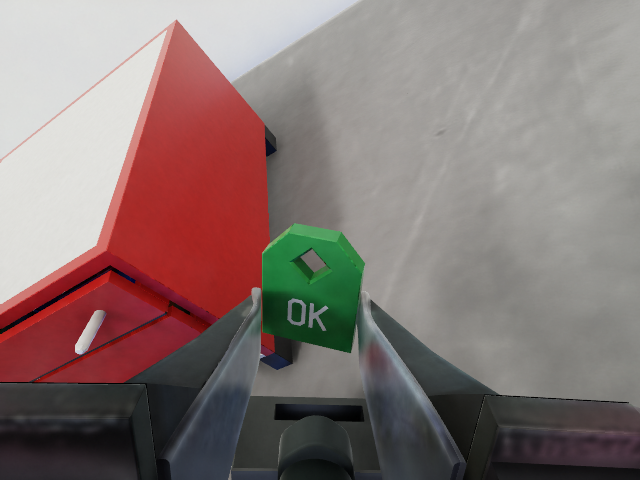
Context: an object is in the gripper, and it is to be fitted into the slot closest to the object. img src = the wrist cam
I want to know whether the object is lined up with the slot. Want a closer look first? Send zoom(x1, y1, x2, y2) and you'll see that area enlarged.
zoom(130, 160, 450, 480)
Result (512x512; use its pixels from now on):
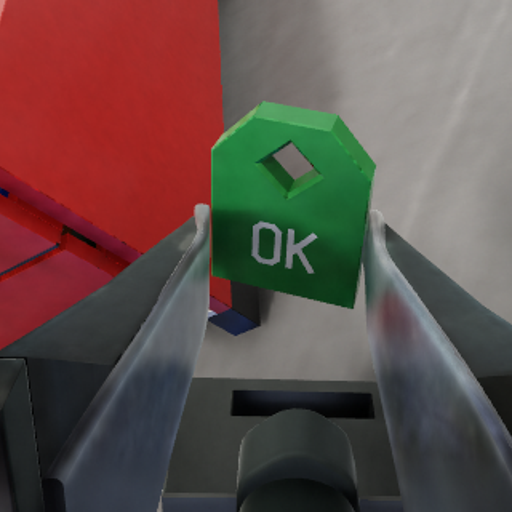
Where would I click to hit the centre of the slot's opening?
[302, 404]
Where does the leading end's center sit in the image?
[284, 283]
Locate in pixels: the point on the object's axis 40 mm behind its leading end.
[296, 114]
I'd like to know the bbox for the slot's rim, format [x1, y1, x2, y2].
[229, 389, 375, 419]
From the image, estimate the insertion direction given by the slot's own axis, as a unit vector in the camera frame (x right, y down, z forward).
[-0.06, 0.90, 0.44]
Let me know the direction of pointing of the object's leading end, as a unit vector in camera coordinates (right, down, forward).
[-0.06, 0.86, 0.51]
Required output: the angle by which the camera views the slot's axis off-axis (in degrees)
42 degrees
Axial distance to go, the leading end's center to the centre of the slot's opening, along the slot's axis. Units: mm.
28.2 mm
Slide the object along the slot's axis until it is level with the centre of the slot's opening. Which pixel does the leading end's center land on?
[279, 383]
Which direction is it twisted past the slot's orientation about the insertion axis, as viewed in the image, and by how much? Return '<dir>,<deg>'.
clockwise,16
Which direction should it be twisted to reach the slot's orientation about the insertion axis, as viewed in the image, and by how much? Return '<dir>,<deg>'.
counterclockwise,16
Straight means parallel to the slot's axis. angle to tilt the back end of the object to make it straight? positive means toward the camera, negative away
-5°
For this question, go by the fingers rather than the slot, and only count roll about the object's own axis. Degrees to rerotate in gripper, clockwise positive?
-15°
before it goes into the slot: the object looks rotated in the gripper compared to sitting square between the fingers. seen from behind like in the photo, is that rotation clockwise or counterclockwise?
clockwise
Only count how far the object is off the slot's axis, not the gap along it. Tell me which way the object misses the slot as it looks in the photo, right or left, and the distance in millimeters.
Left, 5.5 millimeters
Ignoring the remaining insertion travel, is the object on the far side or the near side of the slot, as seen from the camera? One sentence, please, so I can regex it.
It is on the far side.
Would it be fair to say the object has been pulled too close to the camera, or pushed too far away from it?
pushed
